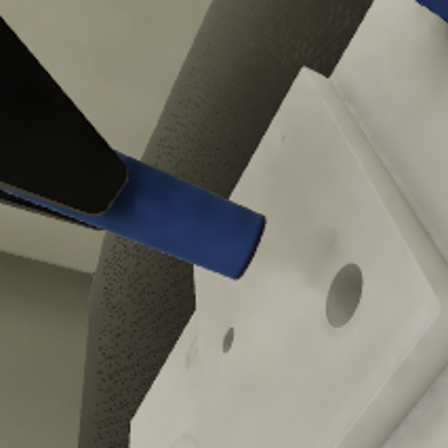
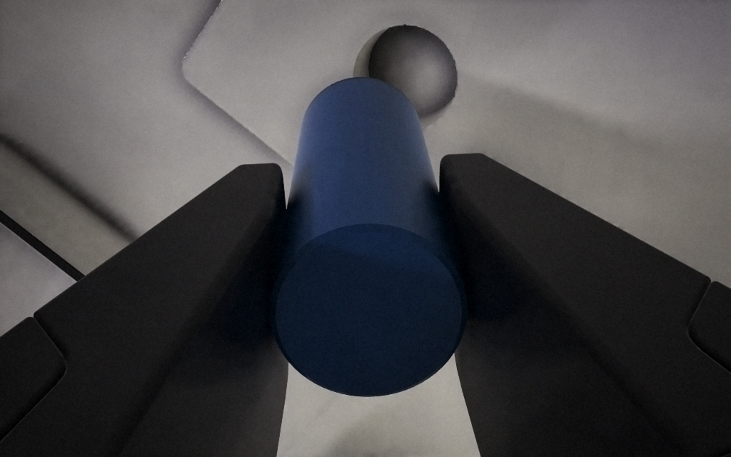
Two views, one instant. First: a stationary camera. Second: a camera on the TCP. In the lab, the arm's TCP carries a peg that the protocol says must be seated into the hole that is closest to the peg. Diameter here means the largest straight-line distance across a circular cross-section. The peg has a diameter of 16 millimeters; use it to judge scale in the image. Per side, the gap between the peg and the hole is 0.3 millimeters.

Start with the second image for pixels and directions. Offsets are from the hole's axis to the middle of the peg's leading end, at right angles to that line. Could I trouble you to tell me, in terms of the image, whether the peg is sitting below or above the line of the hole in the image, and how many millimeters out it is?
Below, 4 mm
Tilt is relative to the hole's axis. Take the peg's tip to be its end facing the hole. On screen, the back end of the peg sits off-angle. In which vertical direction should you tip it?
Up
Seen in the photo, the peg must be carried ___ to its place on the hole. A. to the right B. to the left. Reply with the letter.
A
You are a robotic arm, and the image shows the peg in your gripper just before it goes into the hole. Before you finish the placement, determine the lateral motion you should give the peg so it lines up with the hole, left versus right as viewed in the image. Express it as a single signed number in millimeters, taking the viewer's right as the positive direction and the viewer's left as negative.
+2 mm
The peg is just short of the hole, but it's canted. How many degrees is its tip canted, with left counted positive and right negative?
+12°
